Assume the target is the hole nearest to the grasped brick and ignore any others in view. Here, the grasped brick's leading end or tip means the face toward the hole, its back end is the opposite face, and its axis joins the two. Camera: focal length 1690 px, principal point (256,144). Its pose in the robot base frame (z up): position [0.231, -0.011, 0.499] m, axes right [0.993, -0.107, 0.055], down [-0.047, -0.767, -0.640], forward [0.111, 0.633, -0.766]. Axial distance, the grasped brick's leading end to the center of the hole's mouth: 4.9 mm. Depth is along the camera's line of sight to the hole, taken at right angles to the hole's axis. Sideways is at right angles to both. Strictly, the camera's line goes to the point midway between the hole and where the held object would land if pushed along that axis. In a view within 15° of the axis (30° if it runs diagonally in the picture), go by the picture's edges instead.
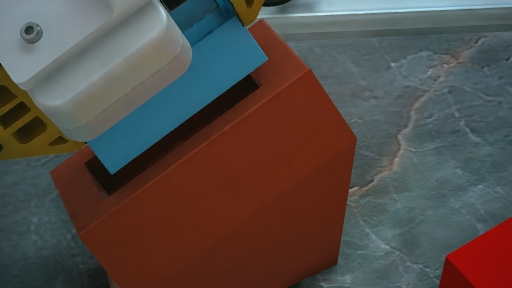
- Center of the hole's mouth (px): (171,125)
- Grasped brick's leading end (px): (180,103)
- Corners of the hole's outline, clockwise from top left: (84,163), (235,53), (262,85), (103,200)
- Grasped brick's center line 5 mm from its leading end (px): (172,92)
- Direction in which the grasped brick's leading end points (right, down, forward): [0.54, 0.74, 0.40]
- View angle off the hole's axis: 65°
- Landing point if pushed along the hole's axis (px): (188,114)
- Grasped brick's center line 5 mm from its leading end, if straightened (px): (172,92)
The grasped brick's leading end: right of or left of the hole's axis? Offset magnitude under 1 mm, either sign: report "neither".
Right
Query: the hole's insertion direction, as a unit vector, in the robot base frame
[0.53, -0.32, -0.79]
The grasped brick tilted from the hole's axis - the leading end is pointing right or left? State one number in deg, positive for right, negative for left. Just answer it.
0
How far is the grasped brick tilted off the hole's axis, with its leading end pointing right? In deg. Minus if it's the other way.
0
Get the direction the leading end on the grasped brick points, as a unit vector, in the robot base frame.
[0.55, -0.38, -0.75]
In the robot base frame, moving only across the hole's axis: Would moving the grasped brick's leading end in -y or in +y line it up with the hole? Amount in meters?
-y, 0.0020 m
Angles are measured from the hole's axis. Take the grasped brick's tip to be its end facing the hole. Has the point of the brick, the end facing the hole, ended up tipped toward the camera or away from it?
Toward the camera
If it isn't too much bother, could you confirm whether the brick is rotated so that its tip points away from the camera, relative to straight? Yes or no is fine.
No
